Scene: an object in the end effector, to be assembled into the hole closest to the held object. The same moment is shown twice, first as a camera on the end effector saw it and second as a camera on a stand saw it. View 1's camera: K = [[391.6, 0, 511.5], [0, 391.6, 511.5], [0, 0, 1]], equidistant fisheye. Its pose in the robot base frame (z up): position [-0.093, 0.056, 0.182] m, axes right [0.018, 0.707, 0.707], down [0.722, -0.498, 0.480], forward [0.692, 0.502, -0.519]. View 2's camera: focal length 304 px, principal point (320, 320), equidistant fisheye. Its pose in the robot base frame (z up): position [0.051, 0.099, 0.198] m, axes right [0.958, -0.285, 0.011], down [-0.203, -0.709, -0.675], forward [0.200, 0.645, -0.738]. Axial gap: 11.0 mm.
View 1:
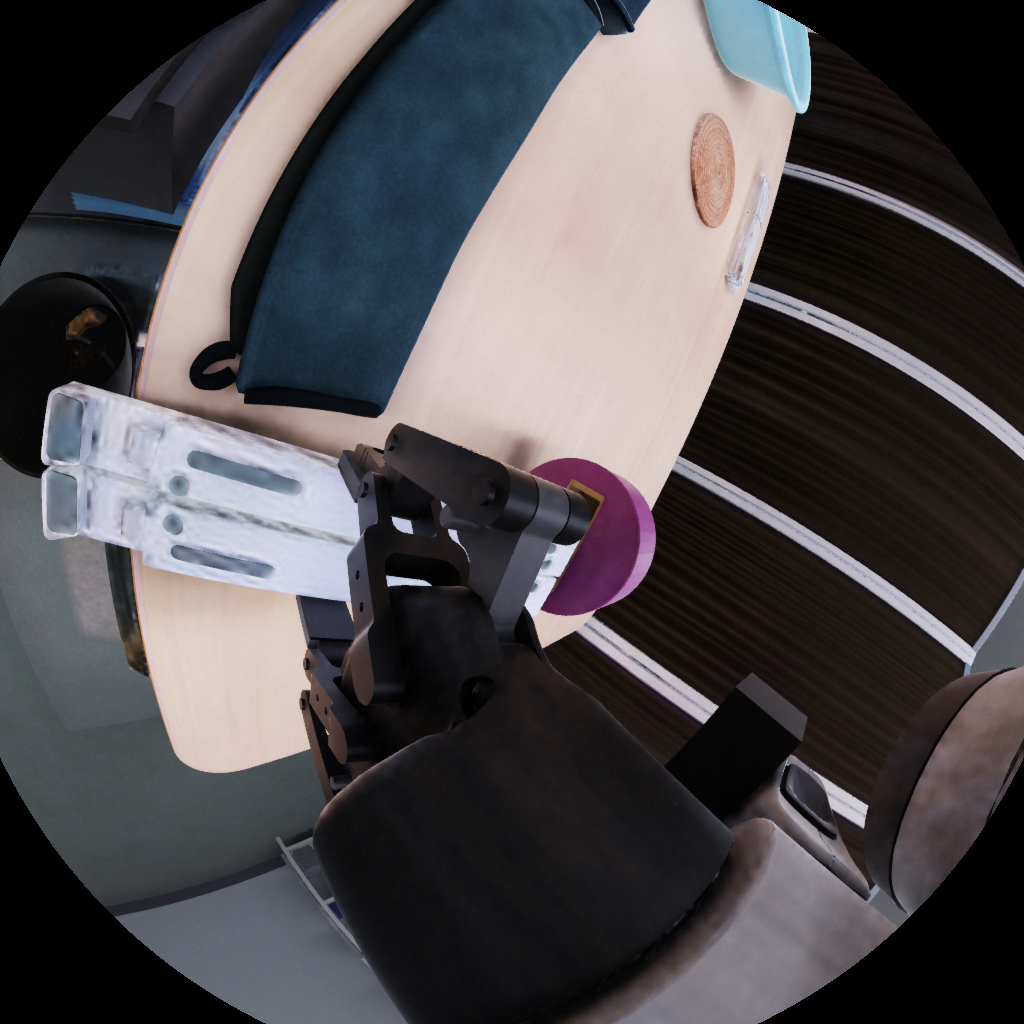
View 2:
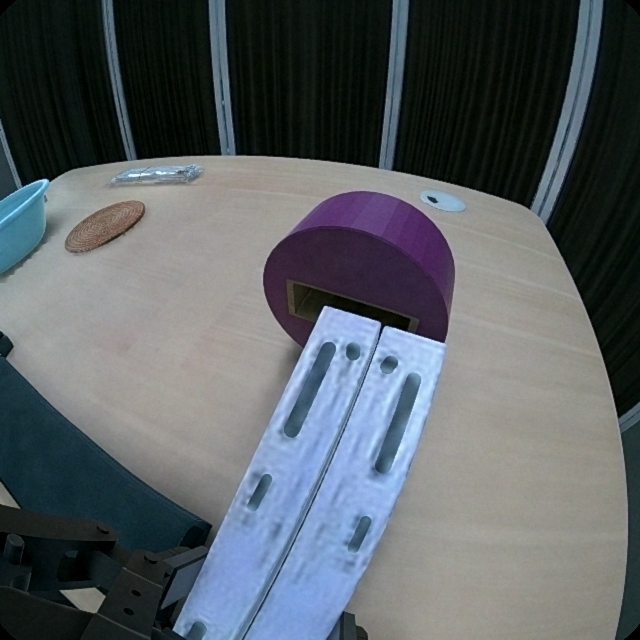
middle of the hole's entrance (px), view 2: (348, 316)
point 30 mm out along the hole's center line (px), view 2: (326, 357)

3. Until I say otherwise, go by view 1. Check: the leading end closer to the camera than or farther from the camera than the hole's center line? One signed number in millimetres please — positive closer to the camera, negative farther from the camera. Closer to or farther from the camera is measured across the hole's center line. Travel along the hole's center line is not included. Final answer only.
-4.6

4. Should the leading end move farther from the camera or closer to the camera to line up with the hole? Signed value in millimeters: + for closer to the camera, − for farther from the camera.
4.6
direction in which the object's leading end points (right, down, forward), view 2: [0.39, -0.83, 0.40]
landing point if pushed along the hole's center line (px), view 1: (556, 570)
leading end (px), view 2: (384, 332)
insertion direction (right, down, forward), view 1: [0.55, 0.08, 0.83]
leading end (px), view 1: (549, 571)
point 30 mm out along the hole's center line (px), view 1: (540, 534)

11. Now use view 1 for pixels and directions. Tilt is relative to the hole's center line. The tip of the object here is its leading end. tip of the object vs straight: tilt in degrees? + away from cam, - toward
-13.2°
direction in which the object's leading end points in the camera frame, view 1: [0.72, 0.21, 0.66]

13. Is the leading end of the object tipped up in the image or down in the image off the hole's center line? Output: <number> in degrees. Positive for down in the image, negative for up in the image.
8.7
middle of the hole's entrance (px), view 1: (562, 536)
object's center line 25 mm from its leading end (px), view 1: (521, 567)
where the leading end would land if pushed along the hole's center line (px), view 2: (389, 317)
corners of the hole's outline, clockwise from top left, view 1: (570, 484), (600, 502), (553, 587), (526, 567)

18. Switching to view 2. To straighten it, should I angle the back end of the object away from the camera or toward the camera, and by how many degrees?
Toward the camera, 15.6 degrees

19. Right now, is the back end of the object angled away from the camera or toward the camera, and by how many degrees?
Away from the camera, 15.6 degrees
